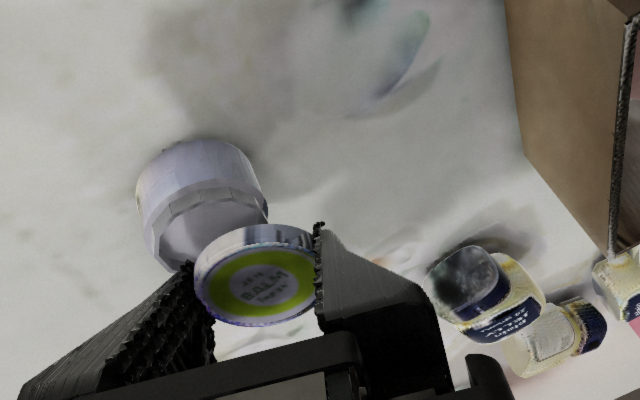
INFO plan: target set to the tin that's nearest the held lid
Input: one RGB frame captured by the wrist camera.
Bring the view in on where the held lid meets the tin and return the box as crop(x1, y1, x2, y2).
crop(140, 70, 460, 390)
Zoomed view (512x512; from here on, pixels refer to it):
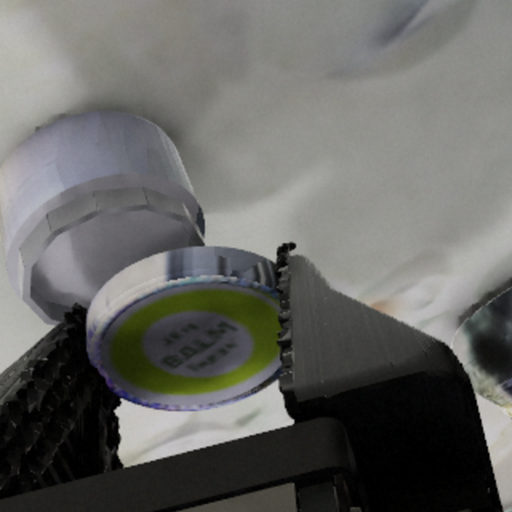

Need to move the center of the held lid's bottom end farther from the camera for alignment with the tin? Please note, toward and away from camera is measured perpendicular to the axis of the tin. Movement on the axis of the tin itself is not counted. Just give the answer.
no

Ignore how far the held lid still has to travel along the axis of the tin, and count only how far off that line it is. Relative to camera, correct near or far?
Near

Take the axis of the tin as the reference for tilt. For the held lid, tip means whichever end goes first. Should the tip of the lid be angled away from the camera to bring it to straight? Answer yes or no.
no

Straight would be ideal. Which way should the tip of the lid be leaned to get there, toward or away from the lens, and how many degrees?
Toward the lens, 2.9°

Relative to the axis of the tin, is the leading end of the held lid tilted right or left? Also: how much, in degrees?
right, 11.6°

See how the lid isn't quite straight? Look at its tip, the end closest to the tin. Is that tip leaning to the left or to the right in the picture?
Right

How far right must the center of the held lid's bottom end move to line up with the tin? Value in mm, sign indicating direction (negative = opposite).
-11.2

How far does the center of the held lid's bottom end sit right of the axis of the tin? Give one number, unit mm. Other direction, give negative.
+11.2

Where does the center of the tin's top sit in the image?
(115, 271)

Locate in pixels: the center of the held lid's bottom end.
(195, 320)

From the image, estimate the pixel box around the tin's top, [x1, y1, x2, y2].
[23, 206, 204, 332]

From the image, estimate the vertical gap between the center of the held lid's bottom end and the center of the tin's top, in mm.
12.2 mm

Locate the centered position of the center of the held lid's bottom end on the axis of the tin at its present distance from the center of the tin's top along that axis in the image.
(131, 321)

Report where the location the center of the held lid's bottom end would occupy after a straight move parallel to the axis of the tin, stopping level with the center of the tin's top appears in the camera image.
(178, 273)
